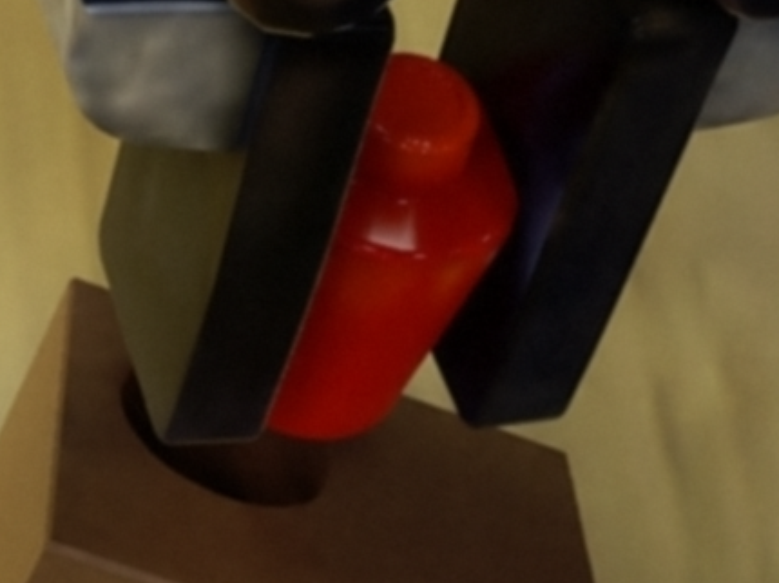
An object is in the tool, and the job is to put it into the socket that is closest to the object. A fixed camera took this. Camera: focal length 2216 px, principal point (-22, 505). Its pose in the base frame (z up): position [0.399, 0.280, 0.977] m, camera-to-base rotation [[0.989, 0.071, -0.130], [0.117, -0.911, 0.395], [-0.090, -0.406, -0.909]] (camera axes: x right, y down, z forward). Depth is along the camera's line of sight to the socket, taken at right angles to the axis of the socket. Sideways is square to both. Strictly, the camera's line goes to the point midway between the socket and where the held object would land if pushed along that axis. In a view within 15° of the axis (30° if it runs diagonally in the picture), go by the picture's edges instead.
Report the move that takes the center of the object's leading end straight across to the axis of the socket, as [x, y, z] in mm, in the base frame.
[-2.3, 1.2, 0.3]

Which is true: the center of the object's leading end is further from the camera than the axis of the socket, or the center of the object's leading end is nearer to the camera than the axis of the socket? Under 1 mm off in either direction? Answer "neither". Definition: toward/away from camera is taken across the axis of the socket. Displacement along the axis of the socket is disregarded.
neither

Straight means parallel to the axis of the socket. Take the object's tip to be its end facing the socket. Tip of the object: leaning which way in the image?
Right

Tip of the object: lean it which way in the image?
Left

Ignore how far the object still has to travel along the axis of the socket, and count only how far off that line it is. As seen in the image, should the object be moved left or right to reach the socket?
Left

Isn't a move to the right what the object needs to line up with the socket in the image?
No

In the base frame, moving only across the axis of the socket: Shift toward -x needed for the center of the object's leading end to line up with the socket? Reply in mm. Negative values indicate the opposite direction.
2.3

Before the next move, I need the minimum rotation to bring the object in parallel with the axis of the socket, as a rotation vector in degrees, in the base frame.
[-19, 11, 2]

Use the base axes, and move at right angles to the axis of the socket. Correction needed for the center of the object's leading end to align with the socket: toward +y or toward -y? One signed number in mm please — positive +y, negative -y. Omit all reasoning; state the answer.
1.2

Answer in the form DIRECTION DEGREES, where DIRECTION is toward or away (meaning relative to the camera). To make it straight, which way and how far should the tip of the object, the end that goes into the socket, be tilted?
toward 21

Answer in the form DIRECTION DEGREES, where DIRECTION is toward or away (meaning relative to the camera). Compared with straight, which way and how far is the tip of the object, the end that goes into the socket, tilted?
away 21

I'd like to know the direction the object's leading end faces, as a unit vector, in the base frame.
[-0.21, -0.17, -0.96]
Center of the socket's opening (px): (225, 429)
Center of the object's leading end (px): (302, 357)
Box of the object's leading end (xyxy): [202, 276, 402, 442]
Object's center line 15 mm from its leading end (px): (358, 231)
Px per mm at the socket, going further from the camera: 6.8
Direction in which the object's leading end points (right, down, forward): [-0.14, 0.53, 0.84]
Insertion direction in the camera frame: [-0.34, 0.73, 0.59]
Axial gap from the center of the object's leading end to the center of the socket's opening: 9.1 mm
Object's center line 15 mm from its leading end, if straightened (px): (392, 196)
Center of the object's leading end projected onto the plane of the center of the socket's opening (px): (253, 447)
